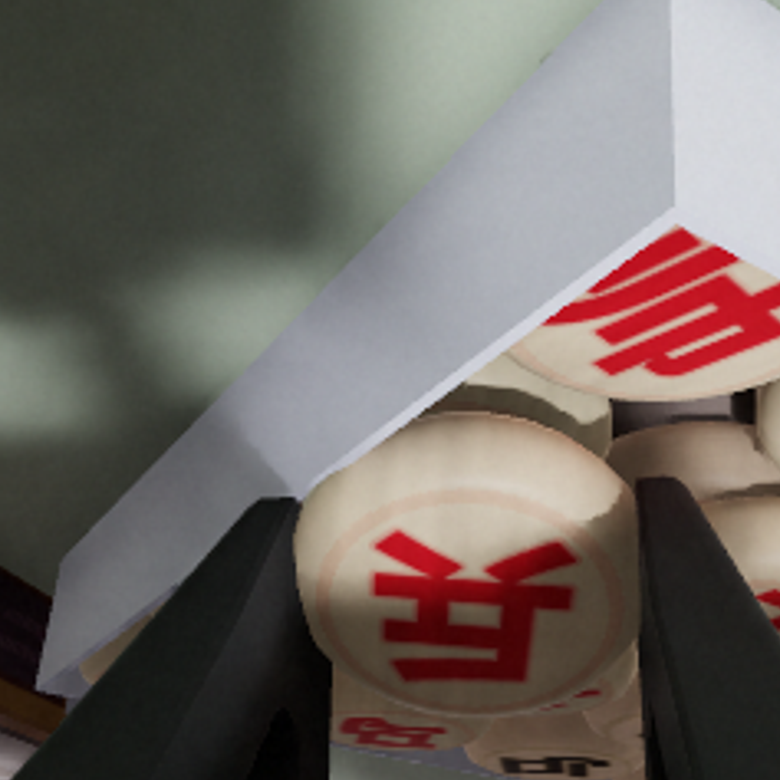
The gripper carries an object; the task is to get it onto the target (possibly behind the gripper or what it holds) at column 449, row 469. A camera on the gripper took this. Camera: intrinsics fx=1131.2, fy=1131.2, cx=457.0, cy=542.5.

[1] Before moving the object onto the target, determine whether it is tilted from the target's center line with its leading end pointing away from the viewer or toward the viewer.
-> away
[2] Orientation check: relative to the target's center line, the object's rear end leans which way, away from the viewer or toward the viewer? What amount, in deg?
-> 27° toward
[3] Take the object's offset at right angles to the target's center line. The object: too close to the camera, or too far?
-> Too close
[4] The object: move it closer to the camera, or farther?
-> Farther
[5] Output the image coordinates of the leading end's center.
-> (474, 539)
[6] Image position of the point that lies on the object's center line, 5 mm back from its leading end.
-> (470, 583)
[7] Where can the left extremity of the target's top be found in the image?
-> (298, 461)
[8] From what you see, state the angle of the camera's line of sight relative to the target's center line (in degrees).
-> 63
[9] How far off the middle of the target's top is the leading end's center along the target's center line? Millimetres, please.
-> 8.1 mm
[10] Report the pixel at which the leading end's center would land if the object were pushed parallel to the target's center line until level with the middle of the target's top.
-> (478, 446)
